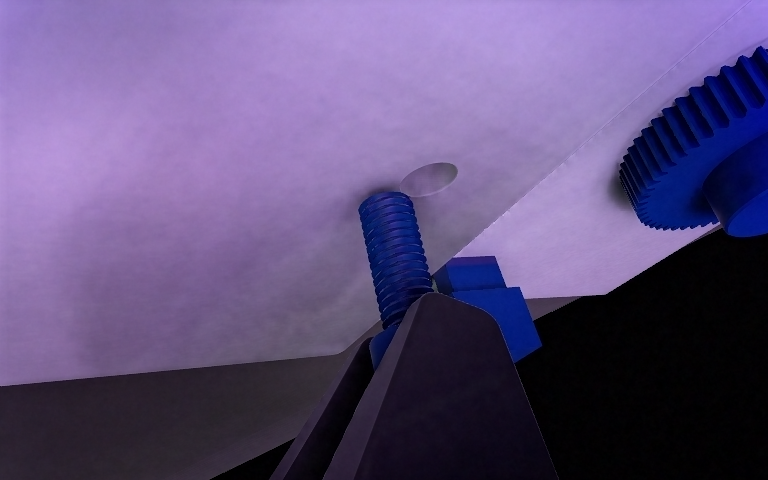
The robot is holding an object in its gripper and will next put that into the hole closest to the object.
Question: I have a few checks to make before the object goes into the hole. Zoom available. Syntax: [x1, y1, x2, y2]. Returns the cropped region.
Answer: [260, 100, 520, 360]
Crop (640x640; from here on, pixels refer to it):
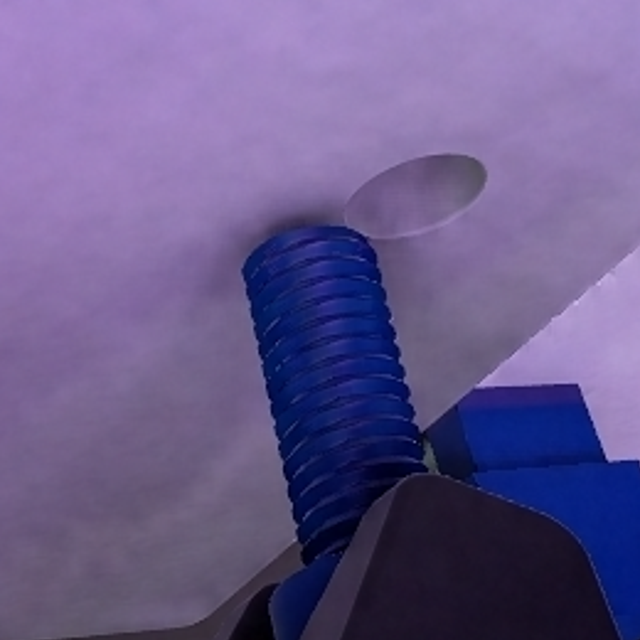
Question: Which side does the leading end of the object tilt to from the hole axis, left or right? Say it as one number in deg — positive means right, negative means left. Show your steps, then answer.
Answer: Leading end at (308, 259)
10 mm back along its center line: (345, 407)
If it were straight, that would be at (355, 406)
The difference has a component of 10.1 px left
At about 17.34 px/mm, that's 10.1 / 17.34 = 0.6 mm
Its rear end leans asin(0.6 / 10) = 3° that way, so its leading end points right
Answer: 3
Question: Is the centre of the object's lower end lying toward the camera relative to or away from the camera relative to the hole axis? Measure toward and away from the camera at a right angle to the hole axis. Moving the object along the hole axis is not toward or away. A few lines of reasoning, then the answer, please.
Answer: Leading end at (308, 259), hole at (416, 199)
Gap along the axis ≈ 2.6 mm
Pushed straight in, it lands at (296, 222)
Its miss has a component of 16.2 px toward the camera
Scale that way ≈ 7.82 px/mm
Offset = 16.2 / 7.82 = 2.1 mm
Answer: Toward
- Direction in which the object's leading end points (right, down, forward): [-0.21, -0.88, 0.43]
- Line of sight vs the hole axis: 62°
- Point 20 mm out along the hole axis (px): (520, 492)
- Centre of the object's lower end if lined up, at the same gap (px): (428, 234)
